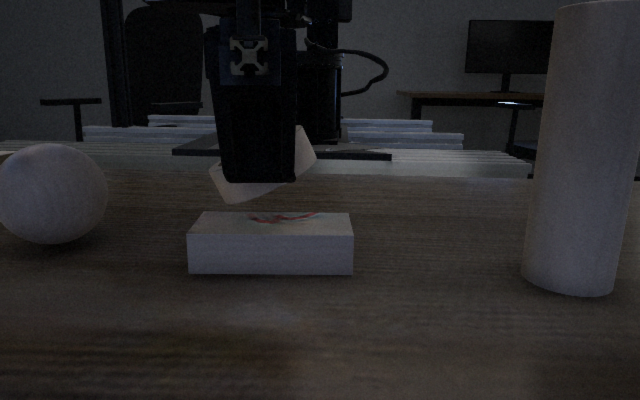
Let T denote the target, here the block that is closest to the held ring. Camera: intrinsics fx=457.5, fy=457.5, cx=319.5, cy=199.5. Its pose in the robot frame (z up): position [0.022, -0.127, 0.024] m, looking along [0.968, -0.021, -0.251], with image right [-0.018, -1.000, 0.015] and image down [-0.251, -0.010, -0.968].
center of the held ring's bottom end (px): (271, 179)
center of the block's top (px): (273, 222)
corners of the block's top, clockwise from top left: (203, 210), (348, 212), (355, 235), (184, 233)
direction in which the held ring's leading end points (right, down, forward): [0.41, 0.87, 0.27]
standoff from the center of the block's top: 13.2 mm
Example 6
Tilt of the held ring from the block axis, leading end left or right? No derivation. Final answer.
right
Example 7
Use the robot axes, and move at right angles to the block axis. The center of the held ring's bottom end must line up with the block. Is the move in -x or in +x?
-x
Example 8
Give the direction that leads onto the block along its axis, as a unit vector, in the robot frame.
[0.00, 0.00, -1.00]
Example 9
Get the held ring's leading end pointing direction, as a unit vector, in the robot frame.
[0.04, -0.43, -0.90]
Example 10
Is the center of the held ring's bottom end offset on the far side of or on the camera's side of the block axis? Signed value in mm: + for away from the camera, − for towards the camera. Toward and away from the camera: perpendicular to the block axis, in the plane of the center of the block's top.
15.7
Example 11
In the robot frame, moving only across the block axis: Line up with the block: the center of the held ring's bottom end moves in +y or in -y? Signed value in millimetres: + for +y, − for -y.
-1.9
